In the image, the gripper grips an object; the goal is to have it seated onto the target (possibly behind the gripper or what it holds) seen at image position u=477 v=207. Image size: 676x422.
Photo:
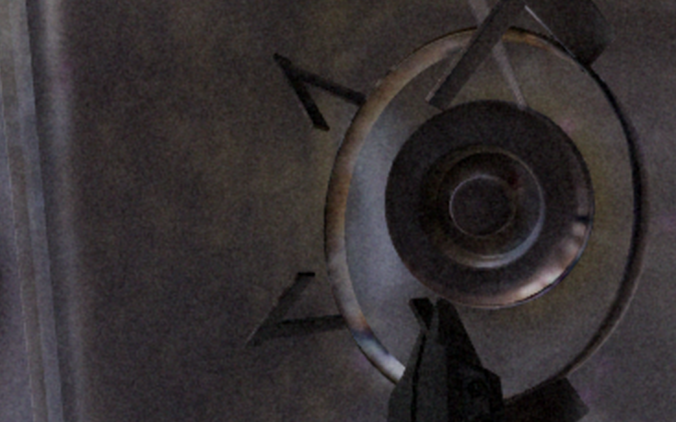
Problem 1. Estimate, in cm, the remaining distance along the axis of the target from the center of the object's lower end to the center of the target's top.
Hard to tell from nearly end-on: roughly 4.80 to 7.70 cm. A look from the side would help.
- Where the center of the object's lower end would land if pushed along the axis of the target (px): (477, 206)
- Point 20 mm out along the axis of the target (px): (470, 209)
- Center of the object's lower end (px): (451, 215)
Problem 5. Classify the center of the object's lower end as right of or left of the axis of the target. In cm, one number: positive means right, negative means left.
0.02
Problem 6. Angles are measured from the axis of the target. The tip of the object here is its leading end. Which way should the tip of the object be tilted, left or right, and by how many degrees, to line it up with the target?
Left, 20.7 degrees
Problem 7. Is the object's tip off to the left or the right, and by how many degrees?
The right, 20.7°
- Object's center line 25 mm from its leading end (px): (421, 210)
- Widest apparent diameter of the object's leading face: 364 px
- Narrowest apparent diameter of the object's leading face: 306 px
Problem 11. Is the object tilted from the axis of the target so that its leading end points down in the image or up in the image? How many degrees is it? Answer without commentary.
Down, 9.8°
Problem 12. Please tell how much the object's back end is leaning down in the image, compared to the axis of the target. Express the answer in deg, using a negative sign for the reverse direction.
-9.8
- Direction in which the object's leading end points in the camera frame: [0.68, 0.09, 0.73]
